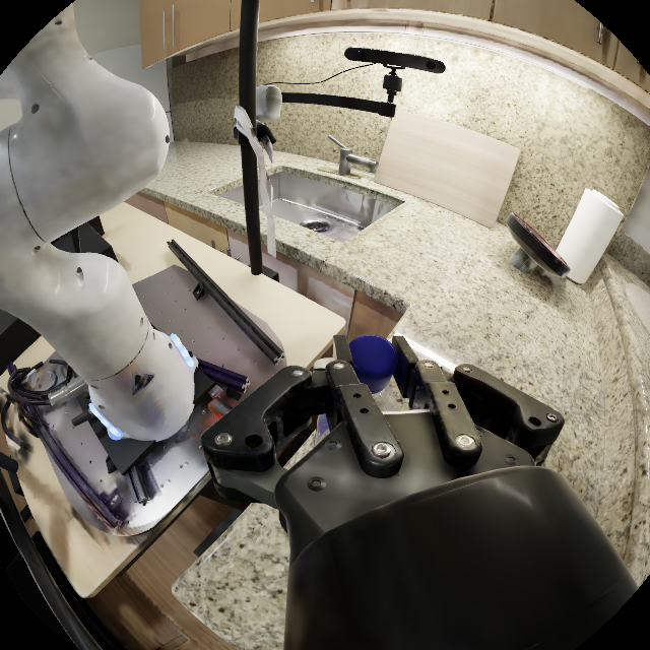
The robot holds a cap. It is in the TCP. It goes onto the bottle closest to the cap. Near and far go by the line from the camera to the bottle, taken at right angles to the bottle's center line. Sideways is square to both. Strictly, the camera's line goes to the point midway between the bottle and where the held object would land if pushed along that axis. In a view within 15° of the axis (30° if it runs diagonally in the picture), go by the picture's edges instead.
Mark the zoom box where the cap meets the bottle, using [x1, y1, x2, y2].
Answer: [310, 330, 420, 440]
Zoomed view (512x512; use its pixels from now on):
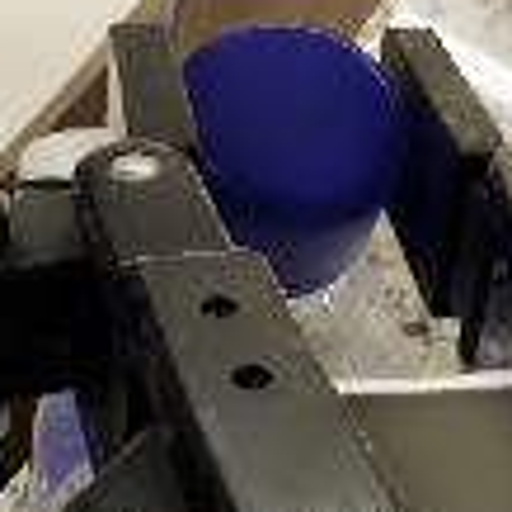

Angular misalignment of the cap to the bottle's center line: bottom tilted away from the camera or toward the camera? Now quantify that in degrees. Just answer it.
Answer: Away, 2 degrees
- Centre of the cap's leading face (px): [264, 200]
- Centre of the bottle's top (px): [300, 265]
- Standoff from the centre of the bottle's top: 16.7 mm
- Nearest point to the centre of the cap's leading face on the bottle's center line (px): [325, 204]
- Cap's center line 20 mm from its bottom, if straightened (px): [292, 112]
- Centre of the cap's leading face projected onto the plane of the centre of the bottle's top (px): [243, 262]
